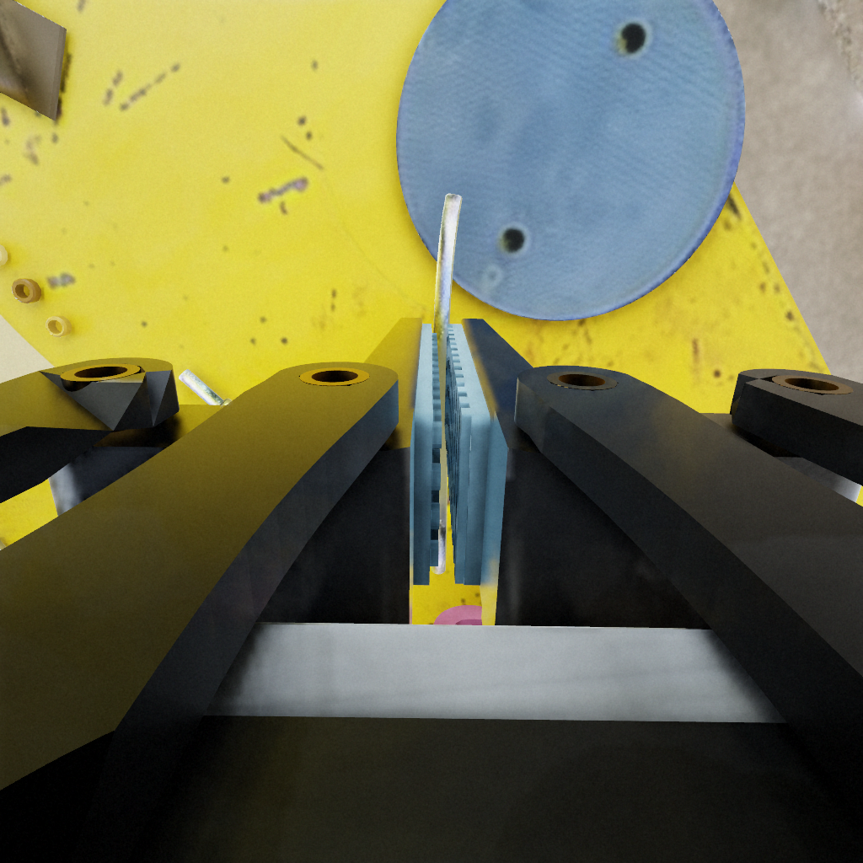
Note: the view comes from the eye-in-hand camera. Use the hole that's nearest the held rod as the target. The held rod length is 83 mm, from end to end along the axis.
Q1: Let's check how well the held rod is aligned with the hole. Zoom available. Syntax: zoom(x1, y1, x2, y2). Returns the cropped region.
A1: zoom(230, 410, 520, 700)
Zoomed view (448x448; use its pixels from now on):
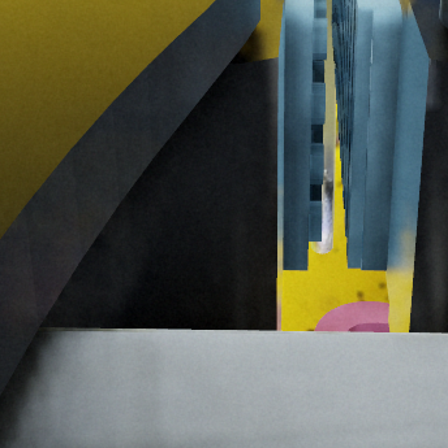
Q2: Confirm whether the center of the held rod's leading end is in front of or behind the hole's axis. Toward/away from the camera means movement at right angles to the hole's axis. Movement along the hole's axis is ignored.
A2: behind
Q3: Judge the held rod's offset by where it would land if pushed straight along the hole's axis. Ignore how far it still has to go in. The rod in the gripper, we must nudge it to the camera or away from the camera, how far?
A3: To the camera, 3.7 mm.
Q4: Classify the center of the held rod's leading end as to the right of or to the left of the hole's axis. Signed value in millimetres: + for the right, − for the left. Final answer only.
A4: -9.0
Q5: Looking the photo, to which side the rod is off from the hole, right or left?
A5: Left
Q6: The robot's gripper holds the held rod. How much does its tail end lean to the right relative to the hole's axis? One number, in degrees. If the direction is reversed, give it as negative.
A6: -1
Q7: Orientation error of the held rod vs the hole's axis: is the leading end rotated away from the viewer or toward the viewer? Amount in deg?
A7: toward, 3 deg
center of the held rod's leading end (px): [321, 249]
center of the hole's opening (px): [375, 338]
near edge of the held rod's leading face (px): [321, 254]
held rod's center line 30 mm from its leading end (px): [328, 62]
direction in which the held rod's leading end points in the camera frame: [-0.03, 0.97, 0.26]
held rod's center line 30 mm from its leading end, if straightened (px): [330, 65]
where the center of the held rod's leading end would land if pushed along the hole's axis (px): [318, 318]
